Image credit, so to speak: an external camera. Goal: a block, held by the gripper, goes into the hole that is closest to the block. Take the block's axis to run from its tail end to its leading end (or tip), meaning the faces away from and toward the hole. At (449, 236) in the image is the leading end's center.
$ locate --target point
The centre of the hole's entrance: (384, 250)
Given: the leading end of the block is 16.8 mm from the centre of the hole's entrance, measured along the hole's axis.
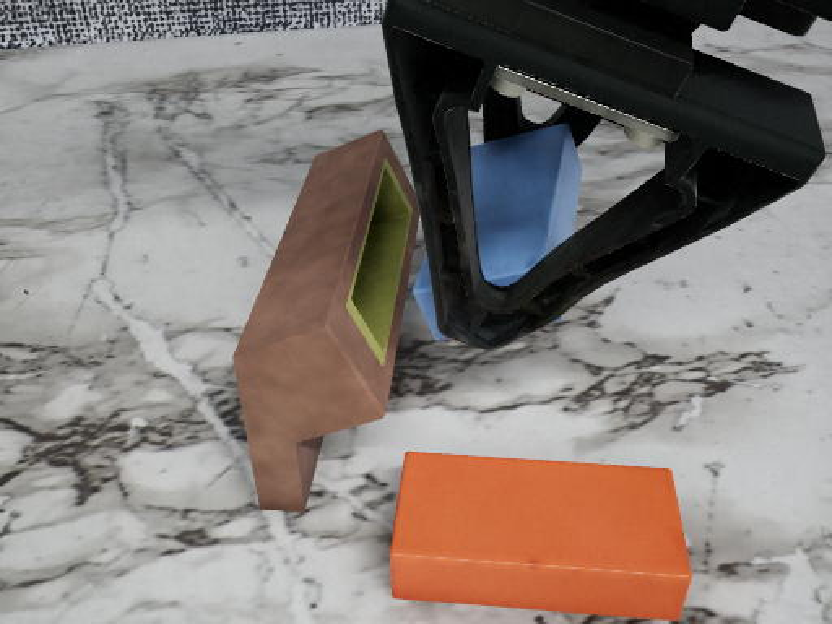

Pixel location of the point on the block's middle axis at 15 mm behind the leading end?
(509, 224)
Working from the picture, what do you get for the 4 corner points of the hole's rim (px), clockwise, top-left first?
(385, 166), (409, 213), (383, 352), (350, 299)
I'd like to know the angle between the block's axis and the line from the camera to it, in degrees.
69
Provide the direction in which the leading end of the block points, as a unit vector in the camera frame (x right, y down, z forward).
[-0.90, 0.15, 0.41]
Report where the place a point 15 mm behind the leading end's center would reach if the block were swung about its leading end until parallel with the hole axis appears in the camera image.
(508, 216)
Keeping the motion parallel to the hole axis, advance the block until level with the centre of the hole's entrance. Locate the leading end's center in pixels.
(387, 258)
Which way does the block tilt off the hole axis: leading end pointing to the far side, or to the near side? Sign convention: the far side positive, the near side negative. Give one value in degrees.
6
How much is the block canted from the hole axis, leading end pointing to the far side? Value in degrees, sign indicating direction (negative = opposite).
6
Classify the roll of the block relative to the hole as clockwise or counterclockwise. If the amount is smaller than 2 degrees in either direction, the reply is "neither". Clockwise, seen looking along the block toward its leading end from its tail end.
neither
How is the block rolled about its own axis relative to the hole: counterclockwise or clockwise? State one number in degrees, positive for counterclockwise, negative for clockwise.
1
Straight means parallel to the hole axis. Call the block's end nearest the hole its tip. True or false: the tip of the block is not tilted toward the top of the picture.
False
